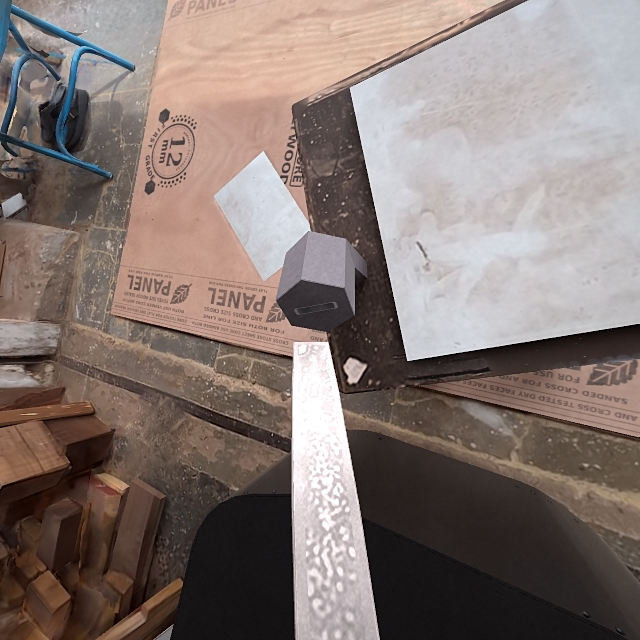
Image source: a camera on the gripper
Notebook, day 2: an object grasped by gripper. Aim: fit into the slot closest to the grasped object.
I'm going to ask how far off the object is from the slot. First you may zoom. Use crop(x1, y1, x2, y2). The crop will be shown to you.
crop(210, 280, 440, 510)
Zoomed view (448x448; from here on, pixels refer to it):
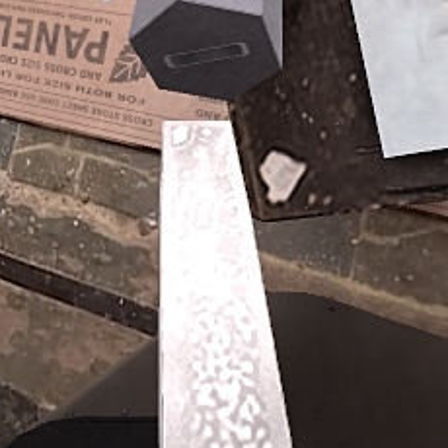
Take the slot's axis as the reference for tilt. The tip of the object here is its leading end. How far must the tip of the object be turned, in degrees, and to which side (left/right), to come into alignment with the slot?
9.6 degrees, right
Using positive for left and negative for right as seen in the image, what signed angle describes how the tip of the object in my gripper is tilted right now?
9.6°
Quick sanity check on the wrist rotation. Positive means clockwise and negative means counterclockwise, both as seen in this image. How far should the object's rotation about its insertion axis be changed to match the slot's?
-27.0°
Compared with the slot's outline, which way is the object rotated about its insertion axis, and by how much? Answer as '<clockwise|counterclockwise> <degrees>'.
clockwise 27.0
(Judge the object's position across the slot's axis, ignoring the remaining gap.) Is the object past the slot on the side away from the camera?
No
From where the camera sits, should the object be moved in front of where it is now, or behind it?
behind
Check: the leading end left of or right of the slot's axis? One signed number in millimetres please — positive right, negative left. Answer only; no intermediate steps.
-1
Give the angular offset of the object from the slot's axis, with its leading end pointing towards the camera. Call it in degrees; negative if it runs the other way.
1.4
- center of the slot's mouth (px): [205, 55]
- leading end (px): [196, 123]
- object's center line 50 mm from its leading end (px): [213, 303]
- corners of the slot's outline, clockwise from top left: [168, 56], [239, 43], [244, 54], [174, 66]
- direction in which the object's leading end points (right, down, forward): [-0.10, -0.79, 0.61]
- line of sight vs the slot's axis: 48.3°
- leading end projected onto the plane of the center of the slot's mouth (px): [205, 41]
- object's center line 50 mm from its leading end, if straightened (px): [177, 300]
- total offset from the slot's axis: 6 mm
